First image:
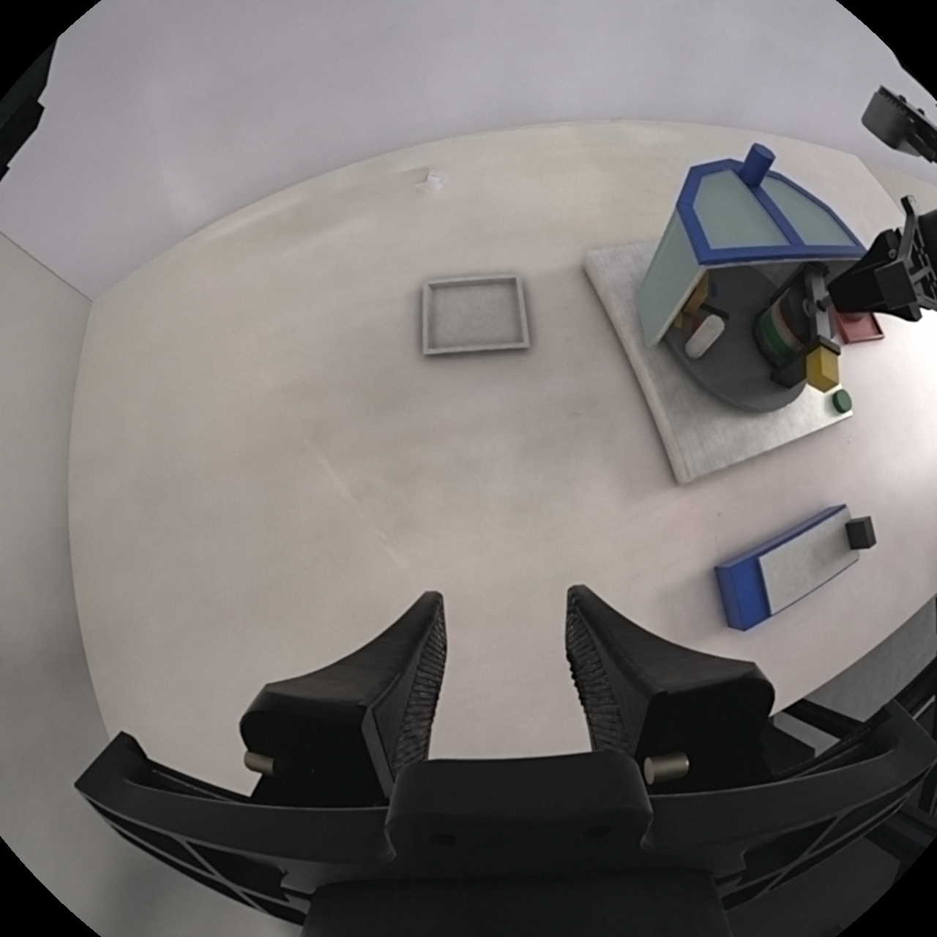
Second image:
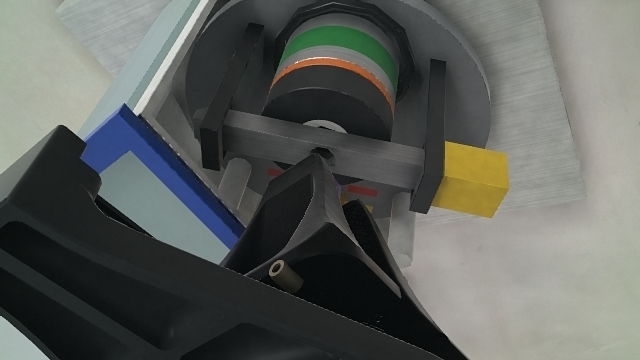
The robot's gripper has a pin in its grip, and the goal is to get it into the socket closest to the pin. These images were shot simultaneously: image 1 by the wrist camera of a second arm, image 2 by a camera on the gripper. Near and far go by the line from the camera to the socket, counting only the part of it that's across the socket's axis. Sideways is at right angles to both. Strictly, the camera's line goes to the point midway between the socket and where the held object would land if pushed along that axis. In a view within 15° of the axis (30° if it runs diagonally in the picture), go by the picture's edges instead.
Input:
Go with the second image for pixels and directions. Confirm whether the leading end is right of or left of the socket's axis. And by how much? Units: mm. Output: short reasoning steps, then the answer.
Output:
Leading end at [320, 162], socket at [321, 158]
Gap along the axis ≈ 2.3 mm
Pushed straight in, it lands at [321, 157]
Its miss has a component of 0.3 px right
Scale that way ≈ 2.67 px/mm
Offset = 0.3 / 2.67 = 0.1 mm
So: 0.1 mm right
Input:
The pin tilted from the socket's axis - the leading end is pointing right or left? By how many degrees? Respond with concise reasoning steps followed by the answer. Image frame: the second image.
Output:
Leading end at [320, 162]
10 mm back along its center line: [317, 179]
If it were straight, that would be at [315, 182]
The difference has a component of 1.6 px right
At about 2.78 px/mm, that's 1.6 / 2.78 = 0.6 mm
Its back end leans asin(0.6 / 10) = 3° that way, so its leading end points left
So: 3 degrees left
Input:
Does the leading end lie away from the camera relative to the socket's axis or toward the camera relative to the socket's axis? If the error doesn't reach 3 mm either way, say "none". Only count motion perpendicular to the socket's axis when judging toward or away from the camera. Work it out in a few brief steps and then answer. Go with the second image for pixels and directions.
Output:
The second image: leading end at [320, 162], socket at [321, 158]
The first image: leading end at [822, 304], socket at [821, 305]
Let g be the gap along the axis, d the offset away from the second image's camera, and s the offset to the right in the second image
s ≈ 0.1 mm
In the second image it looks 1.5 mm out along the axis: 0.73 g + 0.68 d = 1.5
In the first image it looks 1.9 mm out along the axis: 0.83 g - 0.32 d - 0.45 s = 1.9
Solving: g = 2.3 mm, d = -0.2 mm
So: none
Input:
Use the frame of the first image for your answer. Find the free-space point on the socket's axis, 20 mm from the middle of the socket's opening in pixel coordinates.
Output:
[835, 292]
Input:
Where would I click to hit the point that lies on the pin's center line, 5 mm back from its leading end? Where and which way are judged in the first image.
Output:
[827, 302]
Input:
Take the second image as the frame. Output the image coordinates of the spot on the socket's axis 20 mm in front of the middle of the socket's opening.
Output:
[311, 198]
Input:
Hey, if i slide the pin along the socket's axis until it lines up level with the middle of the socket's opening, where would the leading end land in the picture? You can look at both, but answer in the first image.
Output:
[821, 306]
